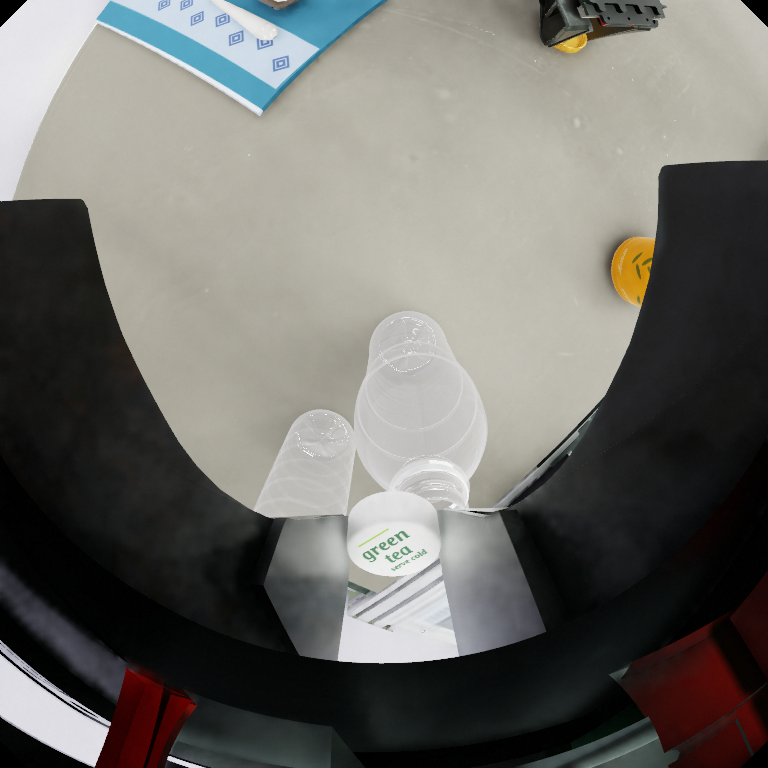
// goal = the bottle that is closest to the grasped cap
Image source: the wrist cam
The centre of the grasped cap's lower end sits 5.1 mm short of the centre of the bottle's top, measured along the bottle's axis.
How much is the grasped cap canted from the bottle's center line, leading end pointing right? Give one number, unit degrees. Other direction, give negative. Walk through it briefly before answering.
Leading end at (393, 523)
10 mm back along its center line: (393, 545)
If it were straight, that would be at (393, 545)
The difference has a component of 0.7 px right
At about 3.17 px/mm, that's 0.7 / 3.17 = 0.2 mm
Its tail end leans asin(0.2 / 10) = 1° that way, so its leading end points left
=> -1
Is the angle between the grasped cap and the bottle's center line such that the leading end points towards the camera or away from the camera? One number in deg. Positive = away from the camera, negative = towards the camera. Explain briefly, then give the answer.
If it were straight, the grasped cap would be seen about 46° from end-on
It's seen about 47° from end-on
Its tail end leans 47 - 46 = 1° away from the camera, so its leading end points towards the camera
=> -1
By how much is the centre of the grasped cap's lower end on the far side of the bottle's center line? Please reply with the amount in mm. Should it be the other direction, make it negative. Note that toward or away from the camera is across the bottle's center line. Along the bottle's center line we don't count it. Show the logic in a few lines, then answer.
Leading end at (393, 523), bottle at (433, 522)
Gap along the axis ≈ 5.1 mm
Pushed straight on, it lands at (393, 513)
Its miss has a component of 12.1 px towards the camera
Scale that way ≈ 1.97 px/mm
Offset = 12.1 / 1.97 = 6.1 mm
=> -6.1
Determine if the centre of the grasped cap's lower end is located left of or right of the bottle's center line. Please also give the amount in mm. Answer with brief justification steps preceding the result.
Leading end at (393, 523), bottle at (433, 522)
Gap along the axis ≈ 5.1 mm
Pushed straight on, it lands at (393, 513)
Its miss has a component of 39.7 px left
Scale that way ≈ 2.84 px/mm
Offset = 39.7 / 2.84 = 14.0 mm
=> left, 14.0 mm
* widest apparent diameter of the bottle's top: 69 px
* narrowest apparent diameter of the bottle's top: 47 px
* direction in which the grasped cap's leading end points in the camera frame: [-0.01, -0.42, 0.91]
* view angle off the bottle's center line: 46 deg
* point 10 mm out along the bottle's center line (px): (436, 542)
